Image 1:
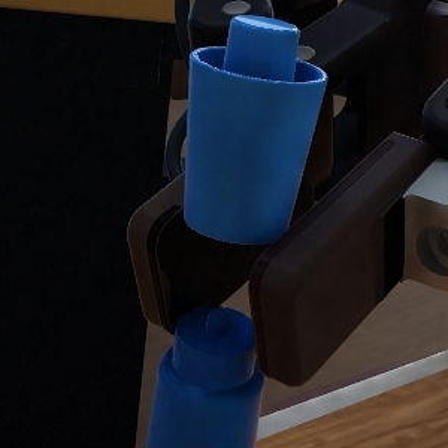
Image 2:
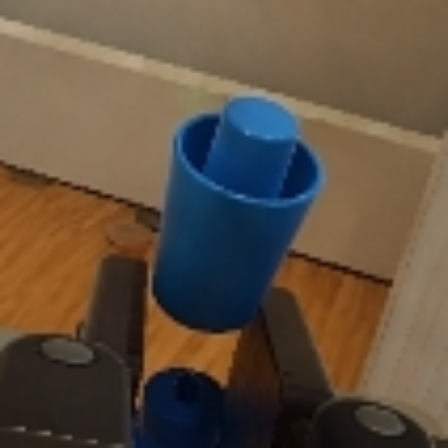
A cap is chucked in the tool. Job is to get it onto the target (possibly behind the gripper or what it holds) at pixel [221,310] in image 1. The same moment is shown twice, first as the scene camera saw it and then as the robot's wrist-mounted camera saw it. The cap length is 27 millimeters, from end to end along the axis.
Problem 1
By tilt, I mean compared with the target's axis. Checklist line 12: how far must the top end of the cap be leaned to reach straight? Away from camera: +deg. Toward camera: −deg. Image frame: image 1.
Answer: -9°
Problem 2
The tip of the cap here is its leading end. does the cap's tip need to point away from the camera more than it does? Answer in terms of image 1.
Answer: yes
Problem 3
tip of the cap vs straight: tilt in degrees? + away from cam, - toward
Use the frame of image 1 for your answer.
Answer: -9°
